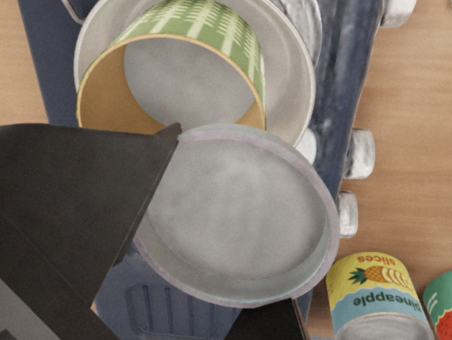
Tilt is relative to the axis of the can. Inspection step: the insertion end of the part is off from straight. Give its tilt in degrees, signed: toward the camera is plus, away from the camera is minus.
-4°

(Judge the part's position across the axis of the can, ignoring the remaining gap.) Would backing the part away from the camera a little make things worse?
Yes

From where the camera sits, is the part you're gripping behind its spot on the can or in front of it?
Behind

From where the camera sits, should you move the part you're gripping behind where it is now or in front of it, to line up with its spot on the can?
In front

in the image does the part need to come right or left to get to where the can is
left

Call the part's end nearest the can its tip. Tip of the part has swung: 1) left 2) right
2

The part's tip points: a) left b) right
b
